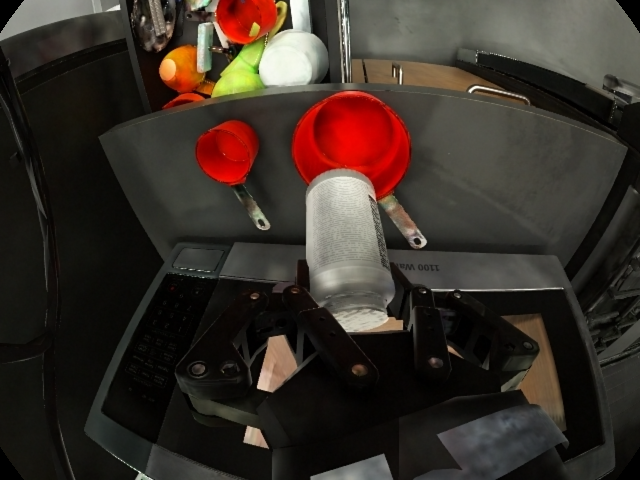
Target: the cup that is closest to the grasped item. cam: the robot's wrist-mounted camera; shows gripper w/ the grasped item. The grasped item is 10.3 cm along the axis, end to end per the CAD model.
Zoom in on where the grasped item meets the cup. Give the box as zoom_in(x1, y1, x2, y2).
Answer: zoom_in(190, 30, 520, 360)
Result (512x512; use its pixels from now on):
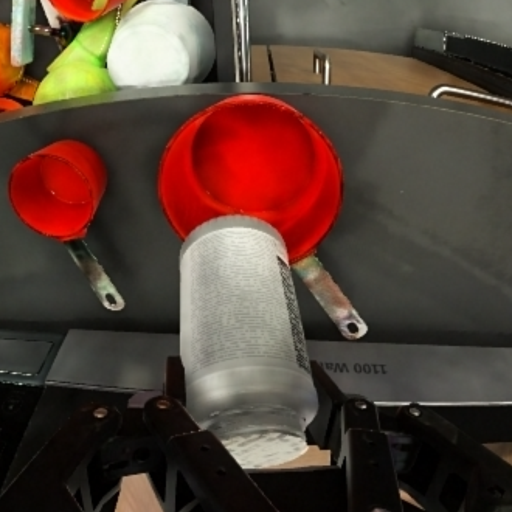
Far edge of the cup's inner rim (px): (242, 266)
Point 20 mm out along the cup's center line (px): (249, 212)
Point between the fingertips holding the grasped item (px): (240, 375)
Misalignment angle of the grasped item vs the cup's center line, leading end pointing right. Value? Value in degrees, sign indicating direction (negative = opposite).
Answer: -9
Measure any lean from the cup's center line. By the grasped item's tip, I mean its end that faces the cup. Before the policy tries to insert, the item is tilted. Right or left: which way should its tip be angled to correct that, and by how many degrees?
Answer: Right, 9 degrees
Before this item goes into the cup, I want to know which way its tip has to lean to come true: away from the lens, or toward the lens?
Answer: Away from the lens
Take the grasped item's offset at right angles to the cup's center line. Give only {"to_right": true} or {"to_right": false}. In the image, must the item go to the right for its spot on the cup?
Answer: {"to_right": true}
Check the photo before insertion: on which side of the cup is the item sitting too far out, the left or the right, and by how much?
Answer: The left, 6 mm
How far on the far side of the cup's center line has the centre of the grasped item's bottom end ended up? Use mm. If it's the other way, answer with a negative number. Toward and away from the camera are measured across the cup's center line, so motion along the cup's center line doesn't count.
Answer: 27
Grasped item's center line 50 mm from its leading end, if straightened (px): (223, 320)
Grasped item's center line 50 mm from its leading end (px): (241, 334)
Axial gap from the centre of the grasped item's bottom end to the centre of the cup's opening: 13 mm
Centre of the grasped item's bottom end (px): (232, 252)
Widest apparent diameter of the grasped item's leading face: 101 px
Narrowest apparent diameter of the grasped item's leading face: 72 px
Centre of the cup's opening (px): (250, 193)
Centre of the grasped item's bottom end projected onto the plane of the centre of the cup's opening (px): (234, 238)
